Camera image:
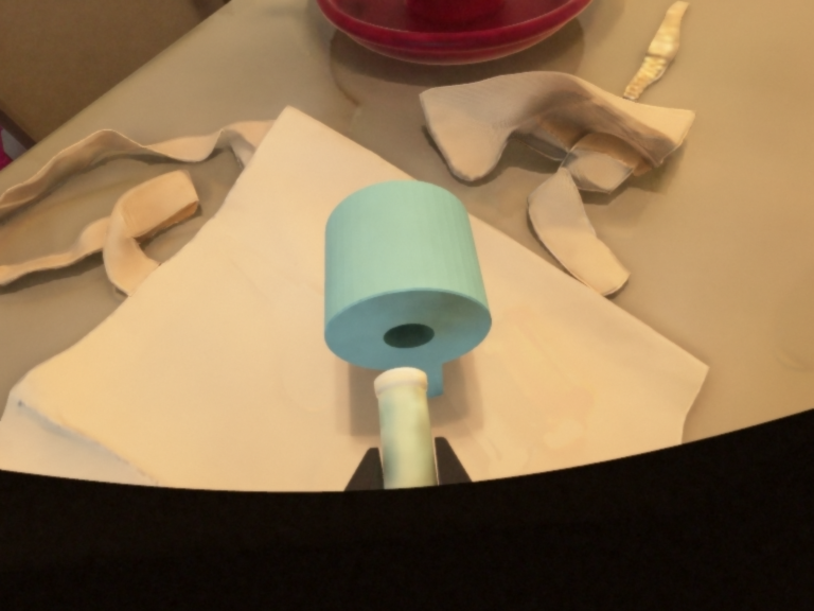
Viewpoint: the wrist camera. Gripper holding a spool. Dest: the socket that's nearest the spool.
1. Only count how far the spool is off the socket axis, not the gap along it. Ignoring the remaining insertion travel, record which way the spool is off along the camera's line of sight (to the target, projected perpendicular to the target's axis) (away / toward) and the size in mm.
Toward, 2.1 mm
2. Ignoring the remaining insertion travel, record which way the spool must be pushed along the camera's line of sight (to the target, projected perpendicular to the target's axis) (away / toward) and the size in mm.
Away, 2.1 mm
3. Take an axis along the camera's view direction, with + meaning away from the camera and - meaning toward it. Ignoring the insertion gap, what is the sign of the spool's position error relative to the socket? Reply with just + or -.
-
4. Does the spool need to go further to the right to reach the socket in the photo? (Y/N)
Y
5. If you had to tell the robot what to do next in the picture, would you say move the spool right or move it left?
I'd say move it right.
